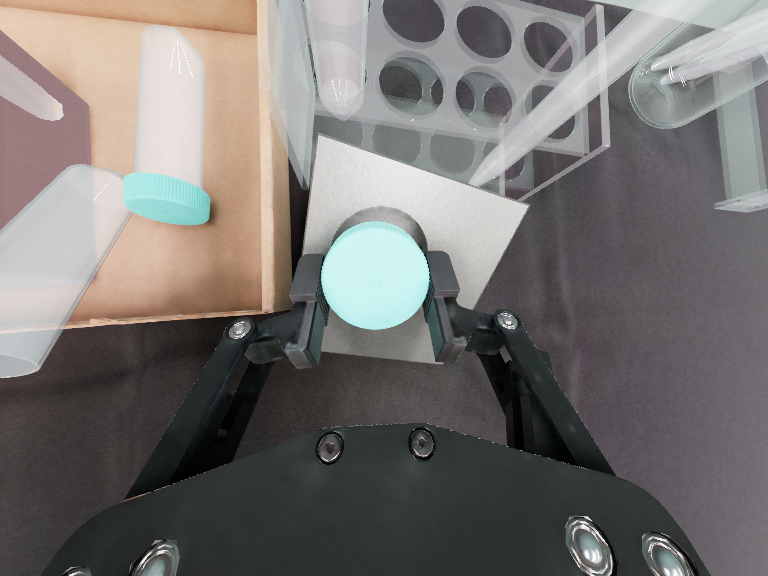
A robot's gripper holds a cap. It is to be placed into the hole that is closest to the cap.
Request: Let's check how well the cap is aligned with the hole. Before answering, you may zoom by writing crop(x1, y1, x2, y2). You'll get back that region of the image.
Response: crop(290, 100, 510, 320)
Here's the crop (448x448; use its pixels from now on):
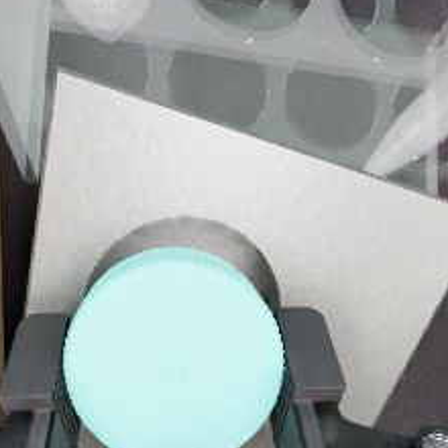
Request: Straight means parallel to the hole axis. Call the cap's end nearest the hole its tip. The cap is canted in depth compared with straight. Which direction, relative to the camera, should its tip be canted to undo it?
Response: Toward the camera
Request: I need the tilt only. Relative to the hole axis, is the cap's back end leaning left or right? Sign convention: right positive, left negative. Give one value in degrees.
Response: -3
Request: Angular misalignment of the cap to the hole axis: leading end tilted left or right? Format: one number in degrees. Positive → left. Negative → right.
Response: -3
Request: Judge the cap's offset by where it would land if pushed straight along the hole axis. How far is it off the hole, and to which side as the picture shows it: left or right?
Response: 3.2 mm to the left
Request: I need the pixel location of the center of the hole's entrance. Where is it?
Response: (183, 321)
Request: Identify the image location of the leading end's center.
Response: (174, 349)
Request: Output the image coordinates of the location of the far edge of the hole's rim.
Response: (205, 402)
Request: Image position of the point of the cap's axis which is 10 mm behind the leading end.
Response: (174, 367)
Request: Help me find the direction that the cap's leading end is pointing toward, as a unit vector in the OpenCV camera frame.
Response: [-0.05, -0.35, 0.93]
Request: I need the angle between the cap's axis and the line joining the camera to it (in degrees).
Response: 17
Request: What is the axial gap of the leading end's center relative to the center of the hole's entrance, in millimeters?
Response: 12.3
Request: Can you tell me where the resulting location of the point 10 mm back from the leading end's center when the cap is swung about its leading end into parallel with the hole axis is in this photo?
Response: (180, 376)
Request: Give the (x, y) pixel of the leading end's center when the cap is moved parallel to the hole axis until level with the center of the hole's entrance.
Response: (168, 324)
